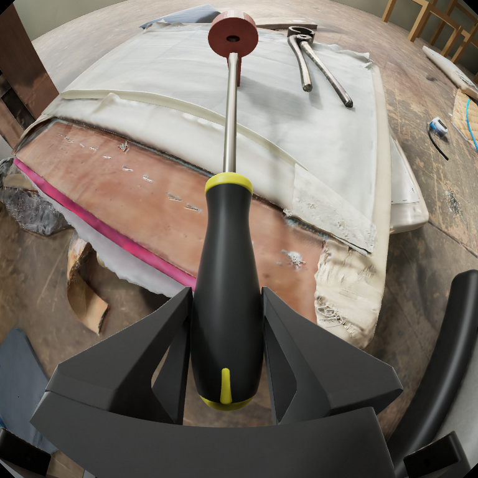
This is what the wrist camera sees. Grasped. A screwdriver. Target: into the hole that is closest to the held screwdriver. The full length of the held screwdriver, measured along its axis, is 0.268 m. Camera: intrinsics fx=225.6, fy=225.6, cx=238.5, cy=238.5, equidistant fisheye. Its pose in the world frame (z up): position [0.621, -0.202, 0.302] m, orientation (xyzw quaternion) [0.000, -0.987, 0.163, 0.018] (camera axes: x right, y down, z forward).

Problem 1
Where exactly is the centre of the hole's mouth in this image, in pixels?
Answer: (233, 38)

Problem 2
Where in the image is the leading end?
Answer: (233, 53)

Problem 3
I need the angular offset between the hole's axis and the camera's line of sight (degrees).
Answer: 20.5°

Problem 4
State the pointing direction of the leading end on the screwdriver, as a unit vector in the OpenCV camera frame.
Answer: [0.00, -0.96, 0.28]

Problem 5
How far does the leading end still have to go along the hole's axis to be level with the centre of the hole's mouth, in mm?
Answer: Hard to tell from this far: probably 0 to 21 mm. A closer look would settle it.

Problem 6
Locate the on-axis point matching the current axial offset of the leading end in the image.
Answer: (232, 44)

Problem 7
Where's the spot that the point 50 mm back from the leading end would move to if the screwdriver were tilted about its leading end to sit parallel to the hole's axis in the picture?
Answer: (233, 76)

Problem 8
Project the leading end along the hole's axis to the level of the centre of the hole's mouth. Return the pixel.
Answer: (233, 46)

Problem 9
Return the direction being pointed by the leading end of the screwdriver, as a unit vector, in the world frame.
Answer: [-0.01, -1.00, 0.04]

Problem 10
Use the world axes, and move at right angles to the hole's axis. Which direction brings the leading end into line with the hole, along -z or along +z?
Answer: +z

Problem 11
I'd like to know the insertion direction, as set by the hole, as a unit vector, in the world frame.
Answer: [0.00, -1.00, 0.00]

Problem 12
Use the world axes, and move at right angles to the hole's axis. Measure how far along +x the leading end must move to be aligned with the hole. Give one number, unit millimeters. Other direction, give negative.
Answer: 1

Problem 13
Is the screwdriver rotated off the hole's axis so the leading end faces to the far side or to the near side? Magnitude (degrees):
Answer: near side, 2.3°

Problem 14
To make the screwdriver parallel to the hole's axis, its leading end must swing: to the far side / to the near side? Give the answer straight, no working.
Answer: far side

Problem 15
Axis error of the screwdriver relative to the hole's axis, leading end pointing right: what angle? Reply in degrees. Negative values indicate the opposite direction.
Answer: 0.4

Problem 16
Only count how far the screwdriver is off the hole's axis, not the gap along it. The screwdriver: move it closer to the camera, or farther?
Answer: Closer

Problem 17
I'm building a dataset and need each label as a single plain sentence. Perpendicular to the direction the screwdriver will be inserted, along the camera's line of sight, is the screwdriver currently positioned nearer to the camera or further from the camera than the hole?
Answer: It is positioned further from the camera.

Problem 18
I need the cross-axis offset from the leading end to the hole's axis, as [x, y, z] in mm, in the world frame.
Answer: [1.0, 0.0, 9.8]
